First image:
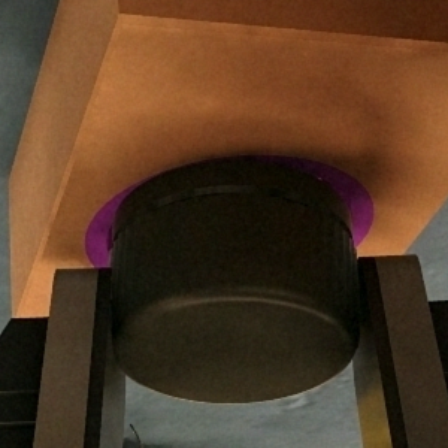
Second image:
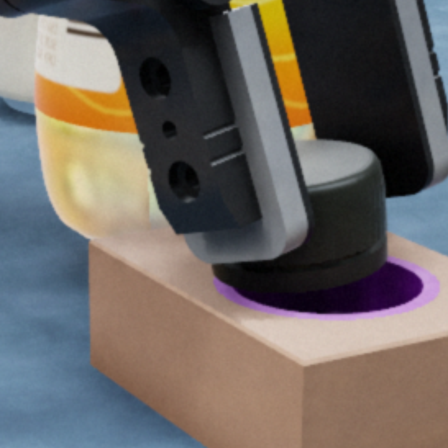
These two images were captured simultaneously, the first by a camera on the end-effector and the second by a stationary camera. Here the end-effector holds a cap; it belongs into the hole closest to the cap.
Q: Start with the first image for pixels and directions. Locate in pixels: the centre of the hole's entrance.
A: (230, 233)

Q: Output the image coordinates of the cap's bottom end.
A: (232, 226)

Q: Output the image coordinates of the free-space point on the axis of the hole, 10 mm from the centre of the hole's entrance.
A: (240, 305)

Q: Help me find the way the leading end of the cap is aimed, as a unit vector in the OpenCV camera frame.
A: [-0.02, -0.79, 0.62]

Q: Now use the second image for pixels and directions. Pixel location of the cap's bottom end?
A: (299, 262)

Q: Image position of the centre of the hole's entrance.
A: (326, 282)

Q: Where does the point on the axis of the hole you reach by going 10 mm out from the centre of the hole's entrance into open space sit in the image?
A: (328, 223)

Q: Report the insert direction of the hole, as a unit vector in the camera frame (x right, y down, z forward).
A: [0.02, 0.94, 0.33]

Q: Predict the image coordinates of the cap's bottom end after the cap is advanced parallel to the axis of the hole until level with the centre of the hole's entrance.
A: (299, 274)

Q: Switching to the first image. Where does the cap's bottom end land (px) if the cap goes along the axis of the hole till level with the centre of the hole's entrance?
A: (230, 211)

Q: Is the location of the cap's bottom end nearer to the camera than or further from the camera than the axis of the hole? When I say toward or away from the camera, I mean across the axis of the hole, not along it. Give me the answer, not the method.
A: Nearer

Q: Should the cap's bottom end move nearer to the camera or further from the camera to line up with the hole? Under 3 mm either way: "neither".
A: Further

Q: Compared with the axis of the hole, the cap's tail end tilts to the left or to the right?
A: Left

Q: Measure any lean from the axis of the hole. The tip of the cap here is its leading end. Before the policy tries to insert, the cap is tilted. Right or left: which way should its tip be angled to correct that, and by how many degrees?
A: Left, 6 degrees

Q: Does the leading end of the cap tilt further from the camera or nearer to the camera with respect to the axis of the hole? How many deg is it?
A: 4 degrees further

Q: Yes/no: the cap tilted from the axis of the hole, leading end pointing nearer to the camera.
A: No
